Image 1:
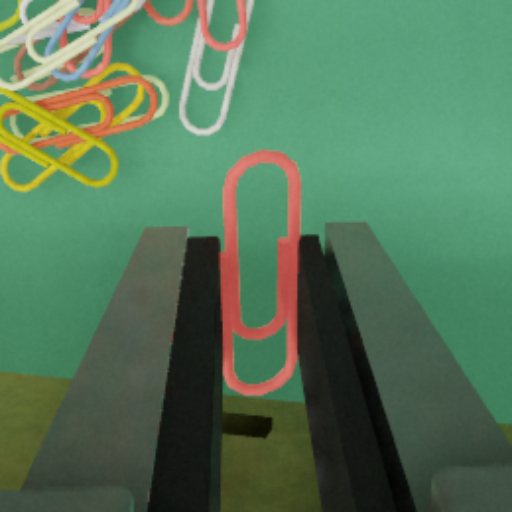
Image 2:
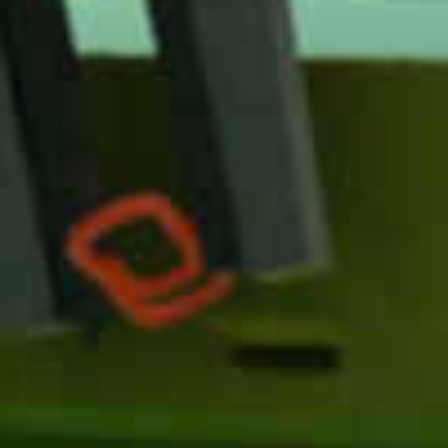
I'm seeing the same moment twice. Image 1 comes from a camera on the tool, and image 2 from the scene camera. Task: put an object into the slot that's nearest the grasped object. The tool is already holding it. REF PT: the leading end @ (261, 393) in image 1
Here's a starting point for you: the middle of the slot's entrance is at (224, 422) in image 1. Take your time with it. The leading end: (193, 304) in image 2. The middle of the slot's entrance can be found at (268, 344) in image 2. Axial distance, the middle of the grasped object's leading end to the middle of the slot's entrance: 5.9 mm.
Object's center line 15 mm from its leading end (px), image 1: (259, 272)
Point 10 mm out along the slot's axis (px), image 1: (221, 345)
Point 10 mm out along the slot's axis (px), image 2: (247, 328)
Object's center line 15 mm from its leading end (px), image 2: (151, 257)
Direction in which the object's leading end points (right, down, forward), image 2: [0.25, 0.31, 0.92]
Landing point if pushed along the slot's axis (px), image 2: (206, 314)
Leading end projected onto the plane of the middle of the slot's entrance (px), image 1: (262, 439)

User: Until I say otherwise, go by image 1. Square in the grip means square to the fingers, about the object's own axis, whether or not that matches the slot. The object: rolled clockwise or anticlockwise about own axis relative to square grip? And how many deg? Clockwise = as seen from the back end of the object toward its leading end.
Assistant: 15° anticlockwise

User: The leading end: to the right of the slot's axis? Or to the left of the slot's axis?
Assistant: Right

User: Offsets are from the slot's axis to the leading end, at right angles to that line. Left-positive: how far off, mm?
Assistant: -4.0 mm

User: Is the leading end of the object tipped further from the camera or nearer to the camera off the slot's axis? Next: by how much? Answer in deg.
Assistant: 5° further

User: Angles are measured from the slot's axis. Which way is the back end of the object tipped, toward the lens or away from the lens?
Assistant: Toward the lens

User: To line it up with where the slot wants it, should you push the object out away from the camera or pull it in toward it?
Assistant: Push out

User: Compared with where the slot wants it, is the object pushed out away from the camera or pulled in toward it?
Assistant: Pulled in

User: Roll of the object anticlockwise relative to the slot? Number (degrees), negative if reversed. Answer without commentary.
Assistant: 29

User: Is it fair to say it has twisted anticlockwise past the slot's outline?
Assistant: Yes

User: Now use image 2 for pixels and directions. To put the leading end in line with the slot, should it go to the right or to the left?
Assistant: Right

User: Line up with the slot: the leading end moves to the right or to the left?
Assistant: Right
